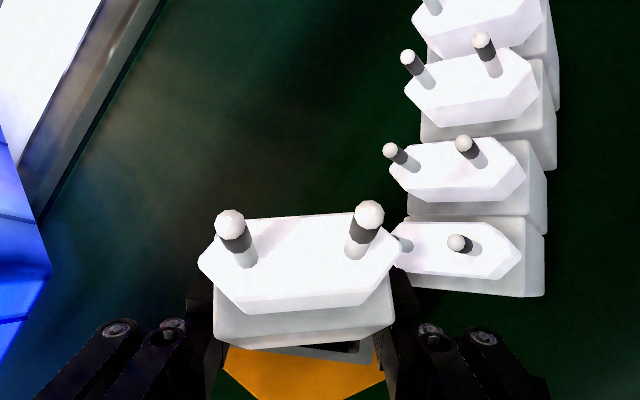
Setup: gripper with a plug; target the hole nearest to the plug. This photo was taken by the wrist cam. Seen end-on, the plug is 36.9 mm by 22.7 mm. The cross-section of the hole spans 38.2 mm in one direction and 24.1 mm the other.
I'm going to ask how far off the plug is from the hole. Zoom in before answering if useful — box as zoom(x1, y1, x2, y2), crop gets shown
zoom(140, 100, 440, 400)
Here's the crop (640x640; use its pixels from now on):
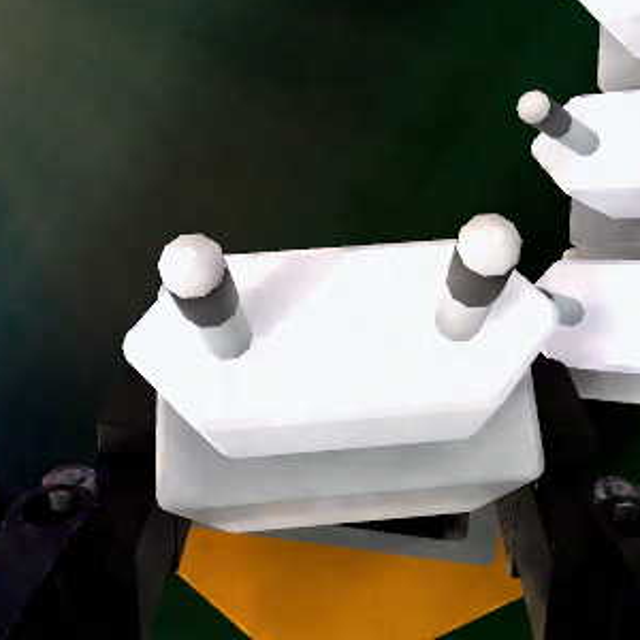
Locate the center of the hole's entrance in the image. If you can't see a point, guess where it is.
x=350, y=444
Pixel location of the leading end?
x=347, y=442
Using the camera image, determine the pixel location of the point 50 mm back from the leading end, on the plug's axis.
x=345, y=371
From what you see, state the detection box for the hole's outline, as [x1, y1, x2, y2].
[212, 352, 479, 543]
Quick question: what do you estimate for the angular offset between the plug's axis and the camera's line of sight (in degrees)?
8°
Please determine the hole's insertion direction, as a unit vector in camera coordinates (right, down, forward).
[-0.05, 0.42, 0.91]
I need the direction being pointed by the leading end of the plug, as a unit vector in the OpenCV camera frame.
[-0.03, 0.38, 0.92]
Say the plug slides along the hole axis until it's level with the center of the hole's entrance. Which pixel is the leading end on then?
x=347, y=447
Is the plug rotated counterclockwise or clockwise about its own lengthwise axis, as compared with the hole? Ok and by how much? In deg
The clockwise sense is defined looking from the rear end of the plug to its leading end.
counterclockwise, 12°
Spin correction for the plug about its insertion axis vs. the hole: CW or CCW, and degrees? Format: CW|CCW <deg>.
CW 12
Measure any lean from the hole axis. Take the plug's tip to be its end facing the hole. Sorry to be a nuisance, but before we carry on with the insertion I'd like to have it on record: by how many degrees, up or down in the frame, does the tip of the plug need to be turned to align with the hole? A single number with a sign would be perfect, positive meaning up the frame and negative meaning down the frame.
-2°
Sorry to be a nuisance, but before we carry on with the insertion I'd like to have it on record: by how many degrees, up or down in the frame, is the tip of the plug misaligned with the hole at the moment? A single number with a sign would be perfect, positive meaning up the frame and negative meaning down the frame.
+2°
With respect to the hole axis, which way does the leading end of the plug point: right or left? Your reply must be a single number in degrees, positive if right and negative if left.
+1
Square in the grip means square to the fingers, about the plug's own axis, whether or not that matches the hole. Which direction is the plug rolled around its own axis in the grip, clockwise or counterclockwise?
counterclockwise
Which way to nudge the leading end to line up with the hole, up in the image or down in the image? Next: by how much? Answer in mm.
0 mm
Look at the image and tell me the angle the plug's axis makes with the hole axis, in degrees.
3°
